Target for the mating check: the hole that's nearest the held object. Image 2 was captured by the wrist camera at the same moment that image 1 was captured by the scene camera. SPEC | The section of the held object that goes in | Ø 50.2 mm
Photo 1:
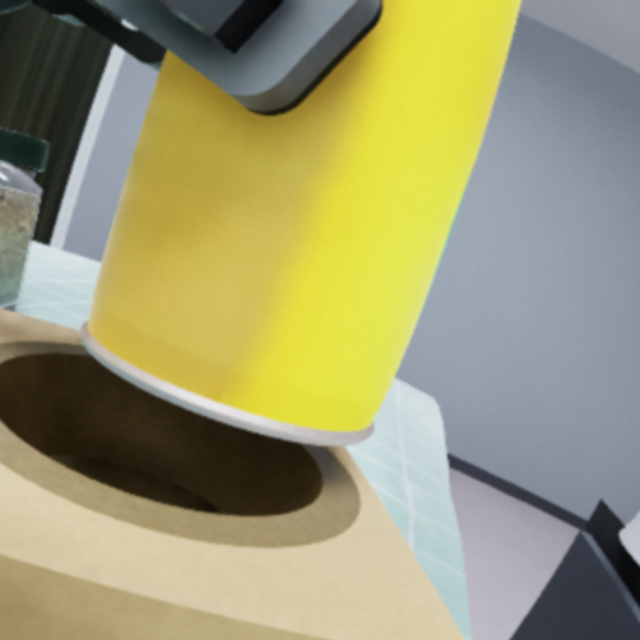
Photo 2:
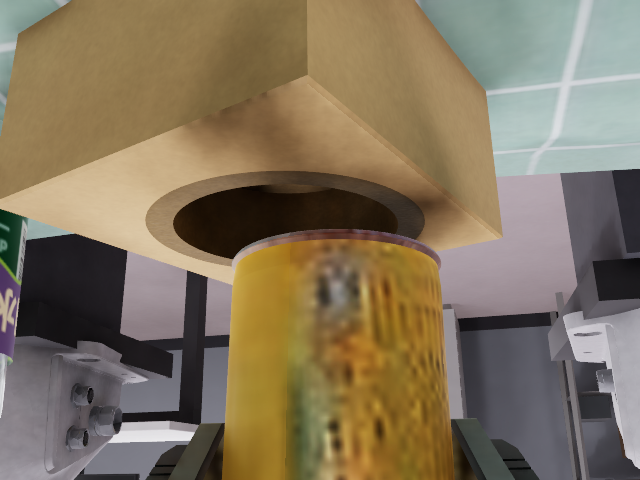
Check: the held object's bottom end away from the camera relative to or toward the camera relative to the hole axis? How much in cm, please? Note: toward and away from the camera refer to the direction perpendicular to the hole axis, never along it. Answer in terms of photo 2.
0.3 cm away
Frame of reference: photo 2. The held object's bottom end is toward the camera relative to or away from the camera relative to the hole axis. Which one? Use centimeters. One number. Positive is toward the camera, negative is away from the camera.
-0.3
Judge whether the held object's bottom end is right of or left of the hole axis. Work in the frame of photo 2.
right
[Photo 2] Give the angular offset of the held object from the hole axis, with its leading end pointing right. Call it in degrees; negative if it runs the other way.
1
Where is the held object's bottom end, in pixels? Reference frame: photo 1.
(228, 375)
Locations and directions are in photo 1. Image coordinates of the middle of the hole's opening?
(158, 417)
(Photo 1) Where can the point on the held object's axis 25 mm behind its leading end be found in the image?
(279, 230)
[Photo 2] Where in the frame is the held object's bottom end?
(336, 264)
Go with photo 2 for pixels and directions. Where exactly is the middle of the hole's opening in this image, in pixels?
(286, 230)
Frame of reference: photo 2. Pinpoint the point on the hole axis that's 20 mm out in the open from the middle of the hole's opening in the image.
(286, 311)
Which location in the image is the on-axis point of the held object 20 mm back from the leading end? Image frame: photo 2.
(336, 346)
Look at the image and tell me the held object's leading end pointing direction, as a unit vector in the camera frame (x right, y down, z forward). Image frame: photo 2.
[0.00, -0.94, 0.34]
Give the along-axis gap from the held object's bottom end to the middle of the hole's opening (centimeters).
0.8
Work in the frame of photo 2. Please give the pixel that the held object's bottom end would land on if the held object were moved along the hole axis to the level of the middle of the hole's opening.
(335, 234)
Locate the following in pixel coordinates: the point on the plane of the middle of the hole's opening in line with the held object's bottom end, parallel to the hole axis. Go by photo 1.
(213, 417)
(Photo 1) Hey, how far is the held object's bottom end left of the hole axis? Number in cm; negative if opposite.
-0.8
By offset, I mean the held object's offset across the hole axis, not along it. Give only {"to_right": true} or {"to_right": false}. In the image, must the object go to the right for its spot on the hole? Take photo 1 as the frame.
{"to_right": false}
